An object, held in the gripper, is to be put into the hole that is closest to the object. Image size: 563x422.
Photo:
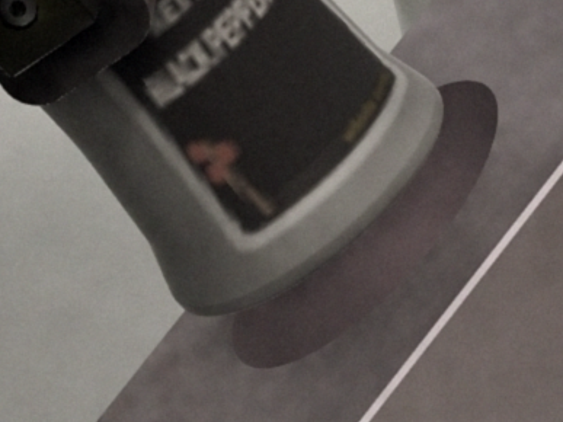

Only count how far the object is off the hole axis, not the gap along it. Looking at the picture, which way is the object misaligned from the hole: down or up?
Down
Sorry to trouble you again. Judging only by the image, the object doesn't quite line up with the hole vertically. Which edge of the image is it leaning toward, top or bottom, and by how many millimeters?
Bottom, 2 mm
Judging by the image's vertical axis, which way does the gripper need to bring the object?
Up
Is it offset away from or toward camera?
Away
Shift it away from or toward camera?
Toward
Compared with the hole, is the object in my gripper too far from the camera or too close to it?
It's too far from the camera.
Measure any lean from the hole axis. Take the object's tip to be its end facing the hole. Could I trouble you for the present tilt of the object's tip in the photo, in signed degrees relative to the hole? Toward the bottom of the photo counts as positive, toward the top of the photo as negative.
+7°
